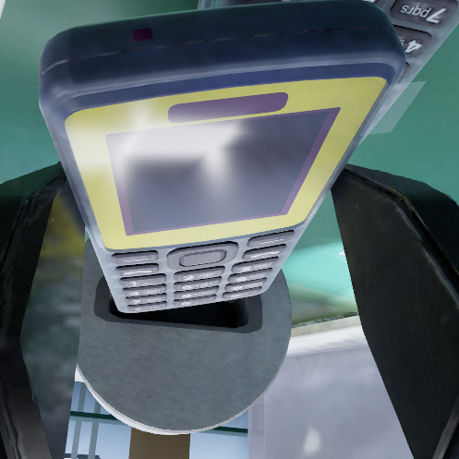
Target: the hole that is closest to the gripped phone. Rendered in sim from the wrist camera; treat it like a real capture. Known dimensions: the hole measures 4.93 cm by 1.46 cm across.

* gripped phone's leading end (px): (190, 290)
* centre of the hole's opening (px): (179, 301)
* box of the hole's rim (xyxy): [108, 277, 248, 327]
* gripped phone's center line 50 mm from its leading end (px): (197, 237)
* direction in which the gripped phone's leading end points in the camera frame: [-0.01, 0.51, 0.86]
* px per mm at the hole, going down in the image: 2.9
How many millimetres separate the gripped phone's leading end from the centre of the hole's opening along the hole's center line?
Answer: Hard to tell from nearly end-on: roughly 11 to 31 mm. A look from the side would settle it.
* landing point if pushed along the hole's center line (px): (184, 302)
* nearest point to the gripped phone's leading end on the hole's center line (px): (184, 289)
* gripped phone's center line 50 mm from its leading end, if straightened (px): (214, 239)
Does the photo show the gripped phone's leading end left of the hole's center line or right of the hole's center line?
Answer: right
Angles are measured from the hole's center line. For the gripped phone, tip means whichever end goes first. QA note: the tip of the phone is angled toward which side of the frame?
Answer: Right
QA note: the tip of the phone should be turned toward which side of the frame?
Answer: Left
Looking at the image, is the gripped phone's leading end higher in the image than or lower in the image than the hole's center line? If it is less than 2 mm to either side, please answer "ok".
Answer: ok
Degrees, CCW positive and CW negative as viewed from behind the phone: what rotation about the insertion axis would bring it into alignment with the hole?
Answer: -11.8°
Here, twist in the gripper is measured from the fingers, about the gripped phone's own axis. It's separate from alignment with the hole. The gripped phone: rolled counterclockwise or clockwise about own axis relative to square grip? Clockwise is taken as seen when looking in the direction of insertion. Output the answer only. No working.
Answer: counterclockwise
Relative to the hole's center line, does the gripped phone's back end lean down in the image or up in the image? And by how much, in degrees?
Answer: up, 0.4°
